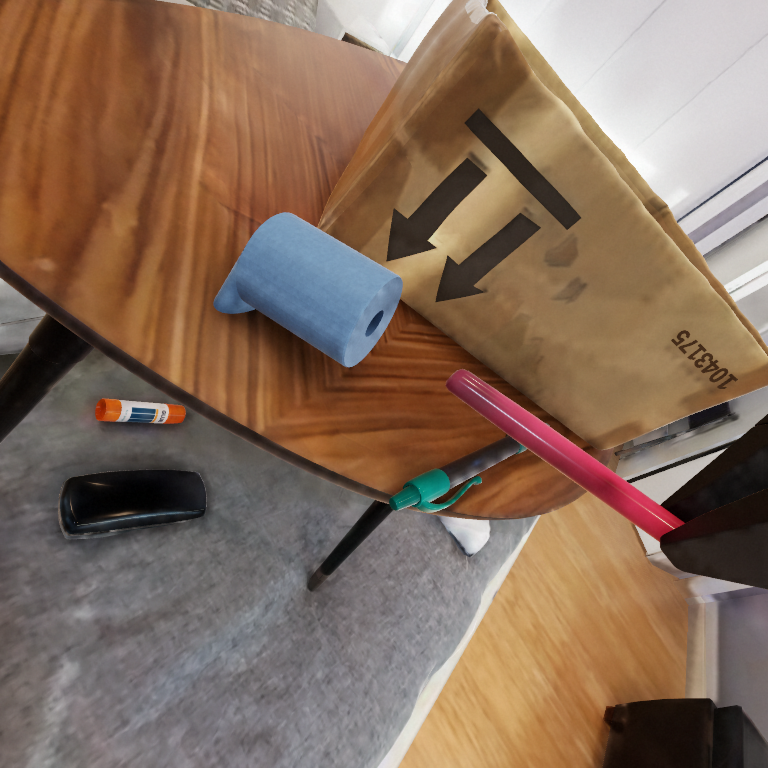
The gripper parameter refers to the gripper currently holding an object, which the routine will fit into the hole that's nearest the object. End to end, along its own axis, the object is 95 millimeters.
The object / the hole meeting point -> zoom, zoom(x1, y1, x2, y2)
zoom(320, 260, 570, 510)
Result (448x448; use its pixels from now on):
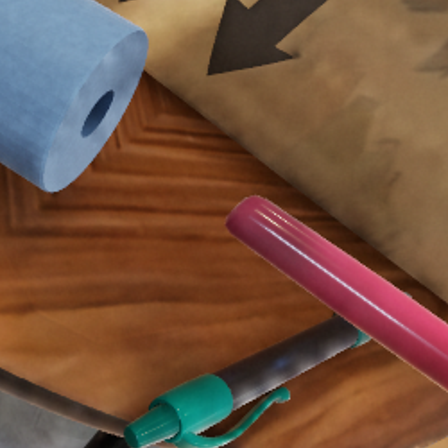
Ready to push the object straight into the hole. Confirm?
Not yet. Swing the object's back end 4 deg up in the image and 3 deg towards the camera, pivoting on its leading end. Shift the object 1.7 mm up in the image and 1.6 mm towards the camera. Then guide it straight in.
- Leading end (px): (232, 207)
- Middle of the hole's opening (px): (97, 114)
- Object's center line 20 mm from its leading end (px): (324, 272)
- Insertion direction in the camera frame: [-0.83, -0.53, 0.18]
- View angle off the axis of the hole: 74 deg
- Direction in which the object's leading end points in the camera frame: [-0.80, -0.59, 0.12]
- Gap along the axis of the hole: 30.5 mm
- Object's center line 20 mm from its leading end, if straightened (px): (329, 267)
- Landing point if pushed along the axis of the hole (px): (95, 122)
